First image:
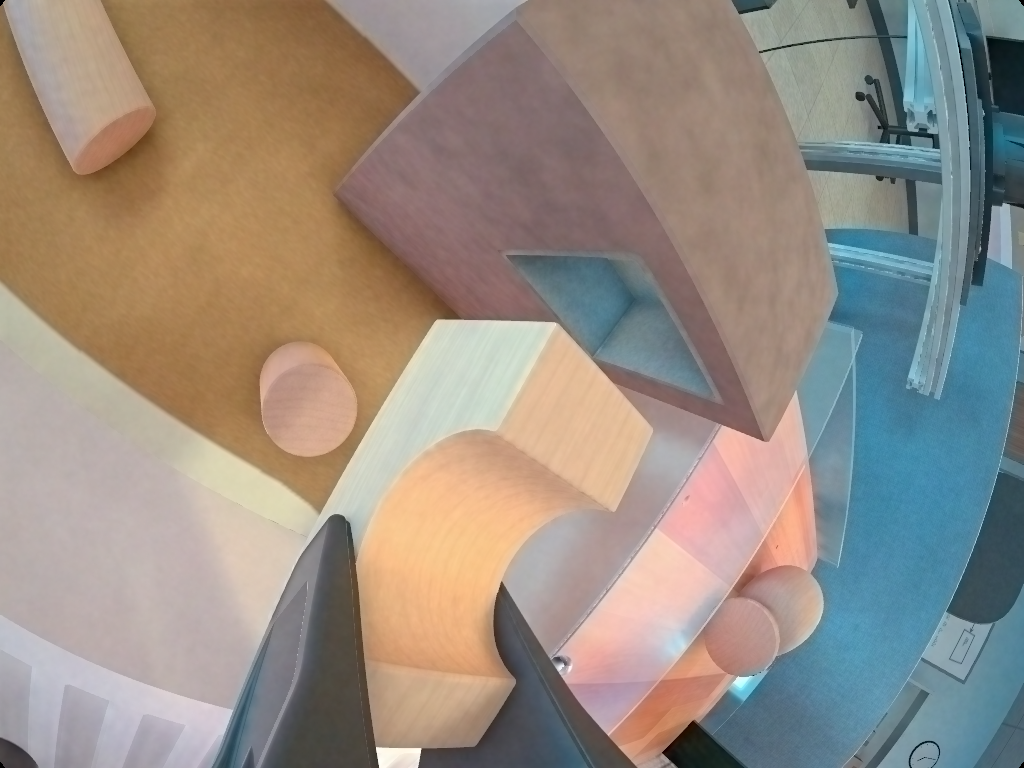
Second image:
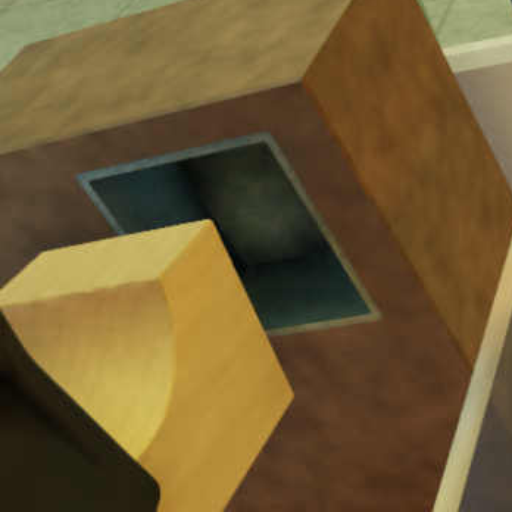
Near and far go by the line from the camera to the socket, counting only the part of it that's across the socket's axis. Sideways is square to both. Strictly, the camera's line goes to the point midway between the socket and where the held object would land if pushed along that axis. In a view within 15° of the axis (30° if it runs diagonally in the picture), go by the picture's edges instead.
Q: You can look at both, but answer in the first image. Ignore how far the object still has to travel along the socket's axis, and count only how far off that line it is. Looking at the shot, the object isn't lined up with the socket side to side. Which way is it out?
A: Left
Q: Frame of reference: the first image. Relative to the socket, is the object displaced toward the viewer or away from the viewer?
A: Toward the viewer
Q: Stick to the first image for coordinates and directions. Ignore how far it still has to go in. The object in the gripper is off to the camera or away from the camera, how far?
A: To the camera, 2.0 mm.
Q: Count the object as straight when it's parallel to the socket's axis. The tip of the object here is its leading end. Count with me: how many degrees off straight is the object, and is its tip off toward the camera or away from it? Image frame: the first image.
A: 6 degrees, away from the camera.
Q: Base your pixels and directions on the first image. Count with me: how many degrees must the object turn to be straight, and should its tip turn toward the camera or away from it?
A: 6 degrees, toward the camera.
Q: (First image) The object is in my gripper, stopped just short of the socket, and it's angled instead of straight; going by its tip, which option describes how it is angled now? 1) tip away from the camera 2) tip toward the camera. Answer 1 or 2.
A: 1
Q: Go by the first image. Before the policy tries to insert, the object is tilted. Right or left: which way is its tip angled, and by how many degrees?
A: Left, 9 degrees
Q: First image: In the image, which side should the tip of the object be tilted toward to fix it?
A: Right
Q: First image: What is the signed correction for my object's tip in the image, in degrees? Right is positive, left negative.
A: 9°
